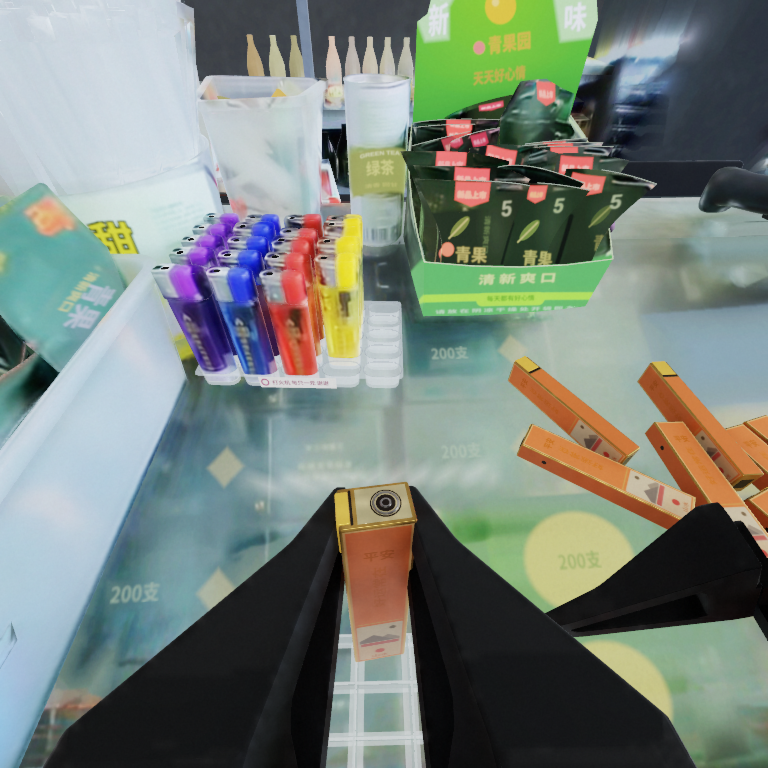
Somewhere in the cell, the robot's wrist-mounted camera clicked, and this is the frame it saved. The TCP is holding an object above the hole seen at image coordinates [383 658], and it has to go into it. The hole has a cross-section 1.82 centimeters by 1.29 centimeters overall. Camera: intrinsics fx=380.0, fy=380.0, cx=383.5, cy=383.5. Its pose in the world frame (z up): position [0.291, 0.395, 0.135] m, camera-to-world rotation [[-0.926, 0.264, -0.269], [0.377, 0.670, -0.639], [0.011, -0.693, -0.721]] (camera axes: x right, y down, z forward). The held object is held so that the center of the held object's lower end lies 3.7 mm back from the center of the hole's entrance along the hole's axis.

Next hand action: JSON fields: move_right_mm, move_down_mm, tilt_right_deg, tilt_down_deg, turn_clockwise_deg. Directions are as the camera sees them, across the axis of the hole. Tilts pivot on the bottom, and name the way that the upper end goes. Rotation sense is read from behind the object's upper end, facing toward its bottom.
{"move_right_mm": 2.0, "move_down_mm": 4.6, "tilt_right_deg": 1, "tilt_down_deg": 9, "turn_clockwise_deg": 7}
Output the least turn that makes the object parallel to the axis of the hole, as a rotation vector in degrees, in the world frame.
[-8, 3, 0]
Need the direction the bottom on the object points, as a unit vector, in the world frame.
[0.05, 0.14, -0.99]
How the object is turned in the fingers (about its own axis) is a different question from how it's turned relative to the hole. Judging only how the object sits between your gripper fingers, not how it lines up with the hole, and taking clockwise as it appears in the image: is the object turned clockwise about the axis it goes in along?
No
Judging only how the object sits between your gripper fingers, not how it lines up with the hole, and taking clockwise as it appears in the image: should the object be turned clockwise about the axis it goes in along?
Yes
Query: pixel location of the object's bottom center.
[377, 640]
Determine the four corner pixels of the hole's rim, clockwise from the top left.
[358, 637], [407, 635], [410, 679], [357, 682]
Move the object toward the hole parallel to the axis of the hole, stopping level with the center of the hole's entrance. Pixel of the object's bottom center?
[377, 642]
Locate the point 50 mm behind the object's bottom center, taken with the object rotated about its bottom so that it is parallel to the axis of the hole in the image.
[377, 601]
